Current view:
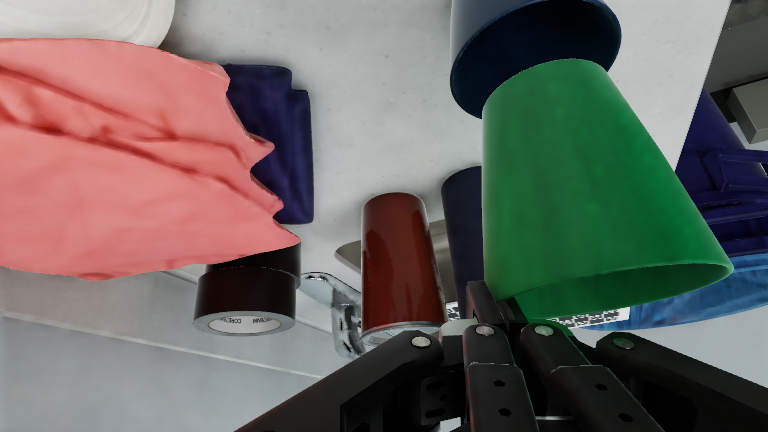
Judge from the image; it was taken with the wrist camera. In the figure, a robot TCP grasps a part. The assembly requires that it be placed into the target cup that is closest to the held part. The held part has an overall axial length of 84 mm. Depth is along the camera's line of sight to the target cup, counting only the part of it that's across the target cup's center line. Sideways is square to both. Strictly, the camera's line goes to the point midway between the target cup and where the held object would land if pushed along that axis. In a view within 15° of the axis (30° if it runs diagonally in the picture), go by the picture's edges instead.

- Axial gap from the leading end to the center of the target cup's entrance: 33.1 mm
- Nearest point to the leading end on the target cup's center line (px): [549, 122]
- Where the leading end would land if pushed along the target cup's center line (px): [525, 46]
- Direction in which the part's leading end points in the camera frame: [-0.10, -0.92, 0.39]
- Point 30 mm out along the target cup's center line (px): [547, 117]
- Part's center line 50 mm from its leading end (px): [574, 209]
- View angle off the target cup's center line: 49 deg
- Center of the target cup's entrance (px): [532, 69]
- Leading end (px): [542, 101]

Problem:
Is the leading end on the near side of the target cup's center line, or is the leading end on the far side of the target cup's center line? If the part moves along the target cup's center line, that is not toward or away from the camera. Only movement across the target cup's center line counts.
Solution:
Near side

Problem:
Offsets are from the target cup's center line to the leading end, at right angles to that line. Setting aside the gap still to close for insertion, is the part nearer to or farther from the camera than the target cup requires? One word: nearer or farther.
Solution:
nearer

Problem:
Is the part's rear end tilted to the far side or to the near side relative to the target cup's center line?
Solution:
Far side

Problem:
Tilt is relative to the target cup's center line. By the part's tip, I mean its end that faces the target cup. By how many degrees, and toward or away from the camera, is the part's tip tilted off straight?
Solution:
5 degrees, toward the camera.
